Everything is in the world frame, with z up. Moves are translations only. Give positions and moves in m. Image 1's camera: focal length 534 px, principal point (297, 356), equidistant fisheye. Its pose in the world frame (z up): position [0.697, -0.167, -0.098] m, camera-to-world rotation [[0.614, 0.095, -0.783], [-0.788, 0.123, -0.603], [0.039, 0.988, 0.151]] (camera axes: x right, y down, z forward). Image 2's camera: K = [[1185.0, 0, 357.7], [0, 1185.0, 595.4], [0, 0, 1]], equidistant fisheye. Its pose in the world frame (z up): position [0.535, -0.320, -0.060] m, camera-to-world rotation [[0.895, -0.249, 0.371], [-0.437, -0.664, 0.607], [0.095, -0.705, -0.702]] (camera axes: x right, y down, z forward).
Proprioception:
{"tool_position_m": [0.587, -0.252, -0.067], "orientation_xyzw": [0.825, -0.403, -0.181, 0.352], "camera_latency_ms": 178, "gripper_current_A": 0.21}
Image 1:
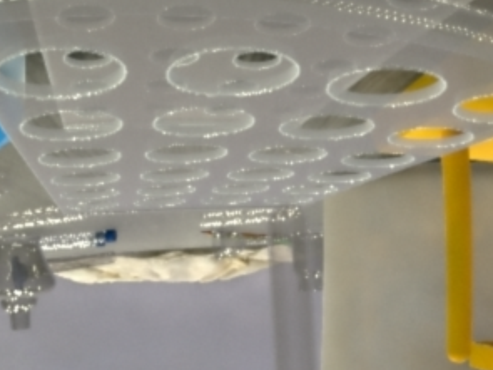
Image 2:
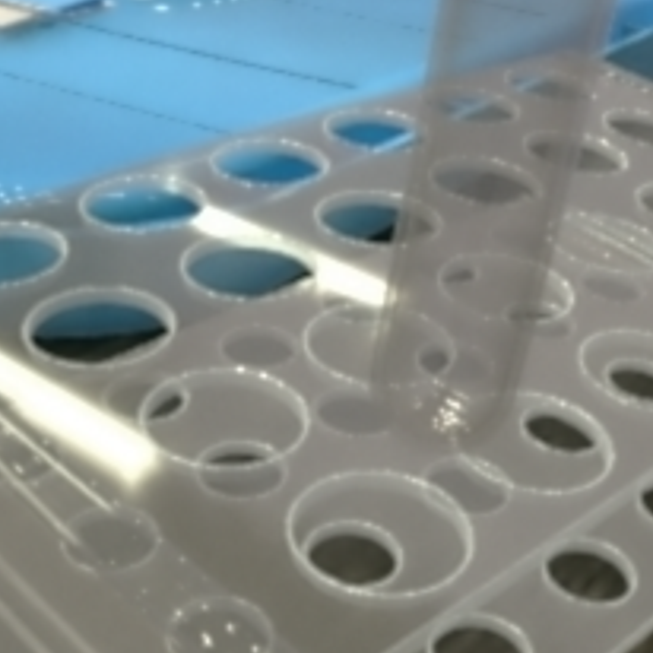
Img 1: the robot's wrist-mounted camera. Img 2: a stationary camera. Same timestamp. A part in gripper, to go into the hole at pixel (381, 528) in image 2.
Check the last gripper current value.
0.21 A
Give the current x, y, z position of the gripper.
[0.587, -0.252, -0.067]
